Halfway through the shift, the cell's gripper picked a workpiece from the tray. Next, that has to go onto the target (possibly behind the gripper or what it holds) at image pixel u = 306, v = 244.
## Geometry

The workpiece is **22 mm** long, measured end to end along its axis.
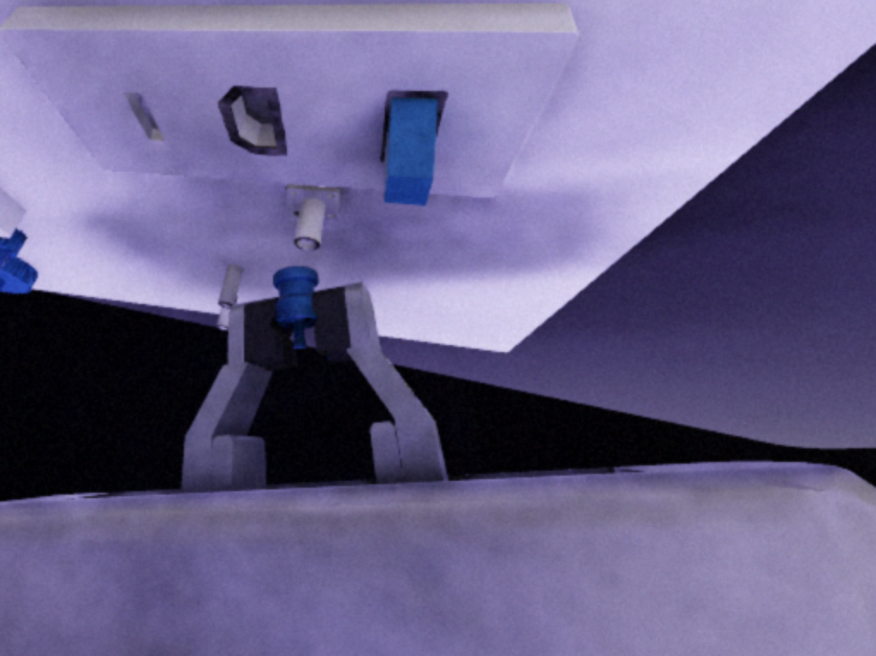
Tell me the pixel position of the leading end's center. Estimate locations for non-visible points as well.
(295, 274)
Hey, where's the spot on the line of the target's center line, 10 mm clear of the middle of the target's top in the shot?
(302, 274)
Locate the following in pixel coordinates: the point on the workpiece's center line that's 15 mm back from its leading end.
(298, 324)
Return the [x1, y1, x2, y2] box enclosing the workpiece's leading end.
[272, 265, 318, 282]
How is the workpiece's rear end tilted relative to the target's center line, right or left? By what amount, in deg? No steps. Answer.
12 degrees right
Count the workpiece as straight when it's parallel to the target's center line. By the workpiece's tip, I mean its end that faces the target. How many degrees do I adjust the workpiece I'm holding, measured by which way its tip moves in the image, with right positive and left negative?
12°
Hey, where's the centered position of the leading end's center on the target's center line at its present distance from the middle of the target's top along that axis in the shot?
(301, 274)
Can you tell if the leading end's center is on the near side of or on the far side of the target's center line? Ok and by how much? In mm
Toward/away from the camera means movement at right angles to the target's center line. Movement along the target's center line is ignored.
0.8 mm to the far side
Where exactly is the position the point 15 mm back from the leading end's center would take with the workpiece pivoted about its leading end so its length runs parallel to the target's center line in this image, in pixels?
(287, 323)
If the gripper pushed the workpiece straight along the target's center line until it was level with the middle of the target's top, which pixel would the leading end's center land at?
(300, 244)
